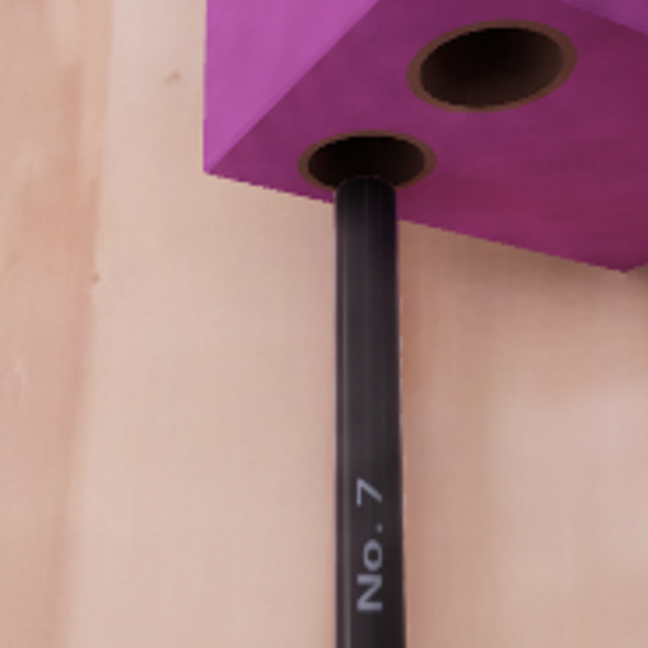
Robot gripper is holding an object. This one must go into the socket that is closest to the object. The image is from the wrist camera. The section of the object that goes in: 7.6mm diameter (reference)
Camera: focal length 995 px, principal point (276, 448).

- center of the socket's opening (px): (366, 164)
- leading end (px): (365, 180)
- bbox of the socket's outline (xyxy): [307, 135, 425, 191]
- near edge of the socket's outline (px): (365, 135)
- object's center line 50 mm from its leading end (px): (369, 628)
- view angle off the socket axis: 63 degrees
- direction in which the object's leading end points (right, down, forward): [0.00, -0.99, 0.16]
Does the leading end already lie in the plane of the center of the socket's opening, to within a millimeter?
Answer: yes
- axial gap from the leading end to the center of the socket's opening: 0.2 mm
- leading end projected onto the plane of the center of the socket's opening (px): (364, 178)
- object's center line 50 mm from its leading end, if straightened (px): (372, 628)
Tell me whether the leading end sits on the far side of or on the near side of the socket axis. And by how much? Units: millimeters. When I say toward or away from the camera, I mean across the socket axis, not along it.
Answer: far side, 3.2 mm
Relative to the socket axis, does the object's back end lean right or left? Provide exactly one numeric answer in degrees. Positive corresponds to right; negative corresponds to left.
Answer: 0
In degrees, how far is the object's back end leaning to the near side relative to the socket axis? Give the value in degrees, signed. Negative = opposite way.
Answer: -2
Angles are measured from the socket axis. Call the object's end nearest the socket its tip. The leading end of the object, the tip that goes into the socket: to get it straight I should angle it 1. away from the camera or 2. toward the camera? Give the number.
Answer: 1
